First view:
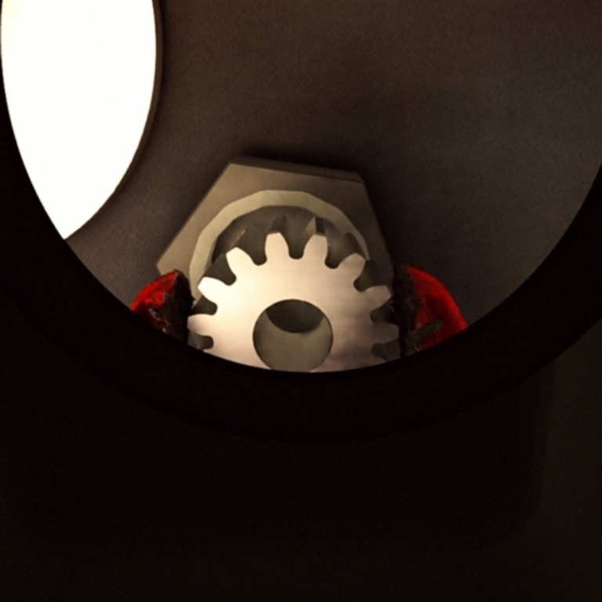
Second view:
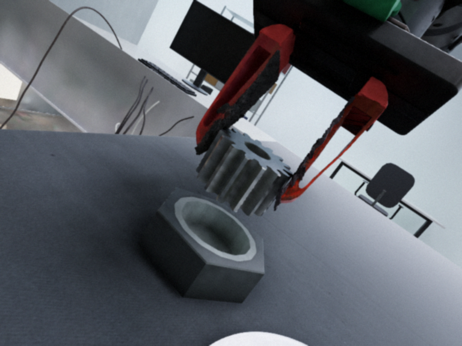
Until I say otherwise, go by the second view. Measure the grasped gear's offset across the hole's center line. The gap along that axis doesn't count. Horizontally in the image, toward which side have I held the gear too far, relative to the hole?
The left.

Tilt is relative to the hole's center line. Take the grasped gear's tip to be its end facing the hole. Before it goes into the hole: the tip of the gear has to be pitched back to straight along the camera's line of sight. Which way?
Toward the lens

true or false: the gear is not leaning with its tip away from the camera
false

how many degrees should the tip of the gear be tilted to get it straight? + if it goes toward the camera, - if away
+4°
